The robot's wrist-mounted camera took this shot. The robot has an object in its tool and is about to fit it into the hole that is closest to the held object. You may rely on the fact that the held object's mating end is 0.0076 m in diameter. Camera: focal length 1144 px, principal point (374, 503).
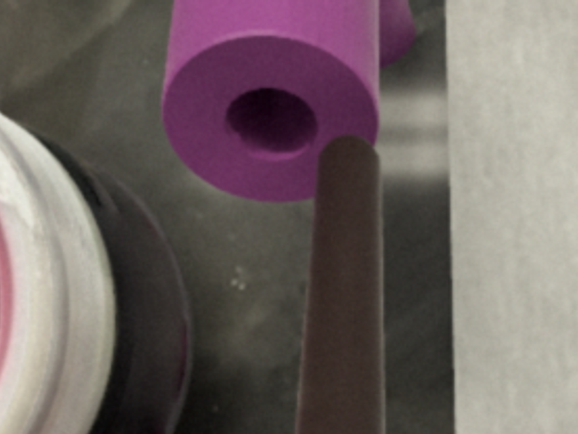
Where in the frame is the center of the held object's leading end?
(349, 150)
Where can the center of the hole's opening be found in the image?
(271, 125)
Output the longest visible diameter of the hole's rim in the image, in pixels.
95 px
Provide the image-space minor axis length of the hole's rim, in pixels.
72 px
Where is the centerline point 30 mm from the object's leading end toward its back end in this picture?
(341, 390)
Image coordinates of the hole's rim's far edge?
(271, 160)
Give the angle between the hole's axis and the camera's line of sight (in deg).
43 degrees
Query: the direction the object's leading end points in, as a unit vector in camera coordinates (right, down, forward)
[0.01, -0.87, 0.49]
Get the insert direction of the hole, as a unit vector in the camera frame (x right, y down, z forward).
[-0.01, -0.87, 0.49]
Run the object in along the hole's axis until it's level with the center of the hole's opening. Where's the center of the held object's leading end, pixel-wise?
(349, 111)
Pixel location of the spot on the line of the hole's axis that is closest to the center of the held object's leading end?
(268, 164)
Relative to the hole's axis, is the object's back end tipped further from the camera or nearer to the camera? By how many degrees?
0 degrees
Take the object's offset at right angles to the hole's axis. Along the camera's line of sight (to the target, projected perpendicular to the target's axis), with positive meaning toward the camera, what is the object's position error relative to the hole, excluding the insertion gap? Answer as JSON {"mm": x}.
{"mm": 2}
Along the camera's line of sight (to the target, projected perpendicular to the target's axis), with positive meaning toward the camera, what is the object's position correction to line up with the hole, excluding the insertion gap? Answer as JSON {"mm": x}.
{"mm": -2}
